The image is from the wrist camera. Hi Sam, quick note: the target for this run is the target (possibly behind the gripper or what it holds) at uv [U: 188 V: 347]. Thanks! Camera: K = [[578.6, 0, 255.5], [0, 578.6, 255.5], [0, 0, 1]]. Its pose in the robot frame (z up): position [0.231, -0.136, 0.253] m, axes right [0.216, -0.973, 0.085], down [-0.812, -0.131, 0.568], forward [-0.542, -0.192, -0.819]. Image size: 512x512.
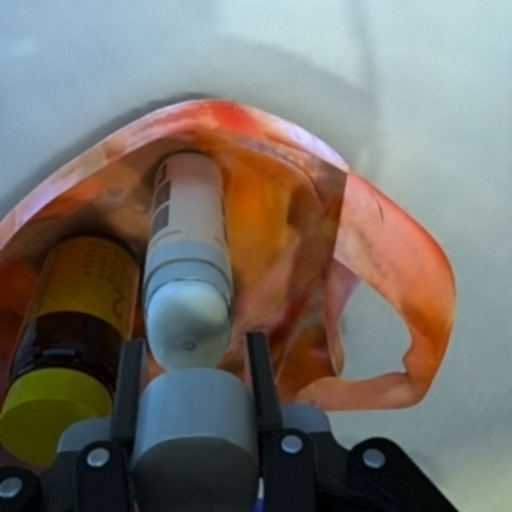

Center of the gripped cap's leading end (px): [197, 423]
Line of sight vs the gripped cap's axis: 52°
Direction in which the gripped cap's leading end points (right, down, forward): [-0.07, -0.58, 0.81]
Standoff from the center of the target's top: 31.9 mm
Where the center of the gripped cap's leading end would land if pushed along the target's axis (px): [197, 343]
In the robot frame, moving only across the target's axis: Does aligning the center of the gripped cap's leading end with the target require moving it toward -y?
No
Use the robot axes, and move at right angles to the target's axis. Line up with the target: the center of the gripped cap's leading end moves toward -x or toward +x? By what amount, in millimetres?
-x, 2.2 mm
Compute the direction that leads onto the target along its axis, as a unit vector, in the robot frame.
[0.00, 0.00, -1.00]
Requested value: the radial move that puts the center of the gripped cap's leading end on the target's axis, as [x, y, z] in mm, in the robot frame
[-2.2, 2.6, 0.0]
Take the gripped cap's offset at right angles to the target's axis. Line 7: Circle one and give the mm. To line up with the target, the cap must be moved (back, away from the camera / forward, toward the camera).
Back, away from the camera, 1.7 mm
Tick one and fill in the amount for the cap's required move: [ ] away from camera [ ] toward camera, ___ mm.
Away from camera, 1.7 mm
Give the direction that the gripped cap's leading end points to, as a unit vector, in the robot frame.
[0.02, -0.01, -1.00]
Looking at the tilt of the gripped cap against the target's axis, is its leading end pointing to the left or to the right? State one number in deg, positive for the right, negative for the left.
1
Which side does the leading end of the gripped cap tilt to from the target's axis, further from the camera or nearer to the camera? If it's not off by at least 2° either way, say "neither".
neither
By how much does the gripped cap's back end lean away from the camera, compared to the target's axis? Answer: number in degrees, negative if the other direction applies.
1
